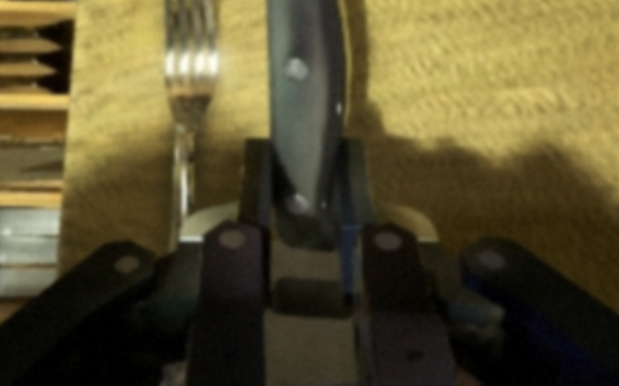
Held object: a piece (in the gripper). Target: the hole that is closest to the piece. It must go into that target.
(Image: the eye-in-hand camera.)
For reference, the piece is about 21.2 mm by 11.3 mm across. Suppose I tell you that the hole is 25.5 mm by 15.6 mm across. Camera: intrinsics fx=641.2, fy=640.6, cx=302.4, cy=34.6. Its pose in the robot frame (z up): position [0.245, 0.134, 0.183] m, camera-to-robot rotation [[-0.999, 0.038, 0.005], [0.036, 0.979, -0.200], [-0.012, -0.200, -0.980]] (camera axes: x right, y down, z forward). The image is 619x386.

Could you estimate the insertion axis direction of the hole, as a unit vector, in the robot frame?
[0.01, 0.83, -0.56]
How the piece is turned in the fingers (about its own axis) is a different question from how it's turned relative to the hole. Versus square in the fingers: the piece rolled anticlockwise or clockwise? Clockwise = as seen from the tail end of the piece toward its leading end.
Clockwise
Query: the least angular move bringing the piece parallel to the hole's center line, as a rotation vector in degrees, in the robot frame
[1, 1, 1]
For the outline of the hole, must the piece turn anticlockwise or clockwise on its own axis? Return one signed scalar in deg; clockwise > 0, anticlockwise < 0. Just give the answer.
-2
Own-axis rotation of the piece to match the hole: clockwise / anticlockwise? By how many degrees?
2° anticlockwise
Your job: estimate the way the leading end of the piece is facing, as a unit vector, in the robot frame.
[0.02, 0.82, -0.57]
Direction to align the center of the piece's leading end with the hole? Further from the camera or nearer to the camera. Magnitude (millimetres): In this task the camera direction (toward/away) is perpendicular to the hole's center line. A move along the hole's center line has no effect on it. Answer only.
6.9 mm further
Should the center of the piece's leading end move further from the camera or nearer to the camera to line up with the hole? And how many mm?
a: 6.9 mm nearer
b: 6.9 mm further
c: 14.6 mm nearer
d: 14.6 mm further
b
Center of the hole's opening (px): (313, 297)
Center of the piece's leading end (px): (314, 241)
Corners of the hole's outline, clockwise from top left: (276, 275), (356, 281), (353, 321), (267, 314)
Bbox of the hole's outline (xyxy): [267, 275, 356, 321]
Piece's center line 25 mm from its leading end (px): (313, 165)
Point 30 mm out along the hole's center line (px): (310, 217)
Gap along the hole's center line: 27.0 mm
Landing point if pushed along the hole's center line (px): (316, 315)
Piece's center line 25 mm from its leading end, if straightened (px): (311, 165)
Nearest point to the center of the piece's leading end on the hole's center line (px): (310, 225)
